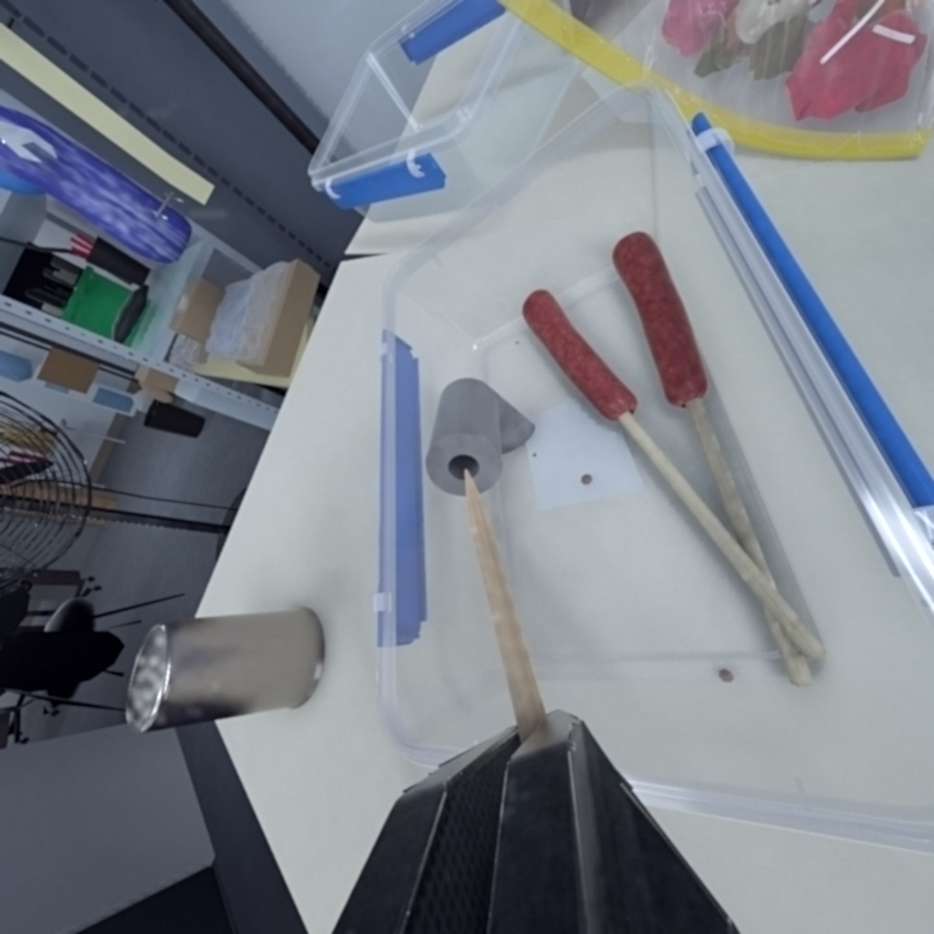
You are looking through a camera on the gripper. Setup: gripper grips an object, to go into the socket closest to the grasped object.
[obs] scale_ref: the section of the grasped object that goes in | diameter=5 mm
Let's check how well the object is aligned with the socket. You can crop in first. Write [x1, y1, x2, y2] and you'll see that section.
[390, 410, 540, 560]
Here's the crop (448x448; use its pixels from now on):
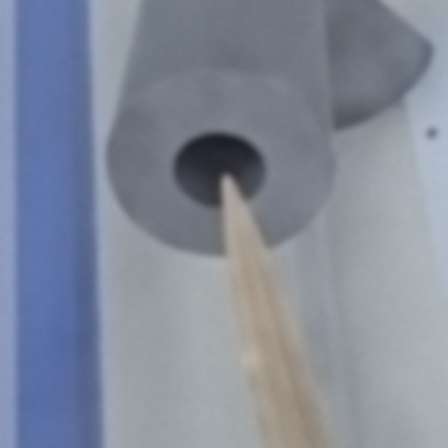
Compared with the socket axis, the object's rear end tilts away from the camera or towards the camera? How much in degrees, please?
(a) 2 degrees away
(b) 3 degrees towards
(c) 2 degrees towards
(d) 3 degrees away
d
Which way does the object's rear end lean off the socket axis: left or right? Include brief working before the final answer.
Leading end at [225, 175]
30 mm back along its center line: [290, 420]
If it were straight, that would be at [211, 406]
The difference has a component of 81.0 px right
At about 12.99 px/mm, that's 81.0 / 12.99 = 6.2 mm
Its rear end leans asin(6.2 / 30) = 12° that way, so its leading end points left
Answer: Right
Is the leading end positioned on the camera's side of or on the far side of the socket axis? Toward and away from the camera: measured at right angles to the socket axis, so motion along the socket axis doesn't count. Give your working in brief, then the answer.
Leading end at [225, 175], socket at [219, 170]
Gap along the axis ≈ 7.1 mm
Pushed straight in, it lands at [228, 135]
Its miss has a component of 36.3 px towards the camera
Scale that way ≈ 7.79 px/mm
Offset = 36.3 / 7.79 = 4.7 mm
Answer: Camera's side
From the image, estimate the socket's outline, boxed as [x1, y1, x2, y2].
[172, 131, 266, 208]
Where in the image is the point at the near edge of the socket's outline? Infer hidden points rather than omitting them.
[222, 131]
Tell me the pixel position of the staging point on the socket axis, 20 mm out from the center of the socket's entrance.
[210, 298]
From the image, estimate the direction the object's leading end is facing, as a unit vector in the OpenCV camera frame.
[-0.17, -0.63, 0.76]
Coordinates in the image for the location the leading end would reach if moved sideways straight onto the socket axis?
[216, 211]
